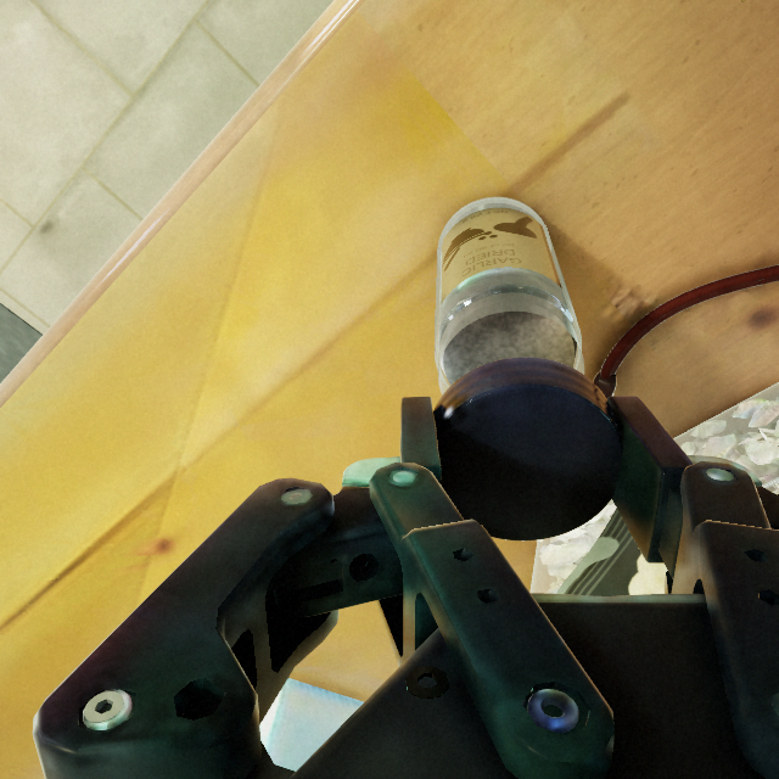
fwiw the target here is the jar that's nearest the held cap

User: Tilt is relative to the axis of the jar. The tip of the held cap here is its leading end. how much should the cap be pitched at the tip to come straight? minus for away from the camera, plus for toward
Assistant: +2.3°

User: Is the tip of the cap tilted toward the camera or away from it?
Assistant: away

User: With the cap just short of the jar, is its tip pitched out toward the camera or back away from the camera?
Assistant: Back away from the camera

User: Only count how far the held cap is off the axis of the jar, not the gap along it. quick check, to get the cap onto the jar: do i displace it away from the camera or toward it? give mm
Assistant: toward the camera, 1.9 mm

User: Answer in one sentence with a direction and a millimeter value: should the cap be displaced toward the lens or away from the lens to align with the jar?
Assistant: It should be displaced 1.9 mm toward the lens.

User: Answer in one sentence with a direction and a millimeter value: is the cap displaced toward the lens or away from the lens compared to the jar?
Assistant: It is displaced 1.9 mm away from the lens.
